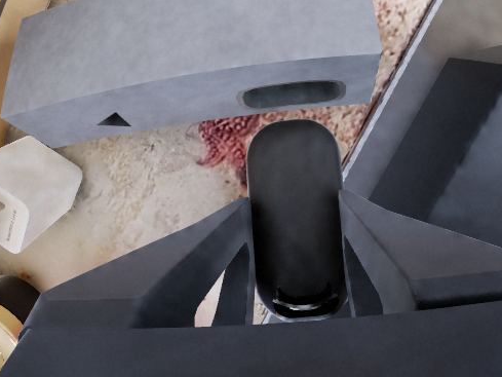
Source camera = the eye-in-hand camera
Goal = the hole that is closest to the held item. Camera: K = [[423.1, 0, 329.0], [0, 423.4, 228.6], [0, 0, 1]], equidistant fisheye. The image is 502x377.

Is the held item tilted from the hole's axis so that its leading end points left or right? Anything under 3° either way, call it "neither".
neither

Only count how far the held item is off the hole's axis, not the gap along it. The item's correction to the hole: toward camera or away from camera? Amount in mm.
Toward camera, 1.7 mm.

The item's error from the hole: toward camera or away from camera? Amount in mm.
Away from camera, 1.7 mm.
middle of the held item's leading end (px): x=290, y=122
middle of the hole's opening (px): x=291, y=94
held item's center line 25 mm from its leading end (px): x=296, y=199
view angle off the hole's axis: 63°
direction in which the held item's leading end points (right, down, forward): [-0.10, -0.99, 0.12]
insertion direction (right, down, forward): [-0.10, -0.98, 0.15]
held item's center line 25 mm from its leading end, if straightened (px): x=296, y=199
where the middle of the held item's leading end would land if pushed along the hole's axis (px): x=288, y=97
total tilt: 2°
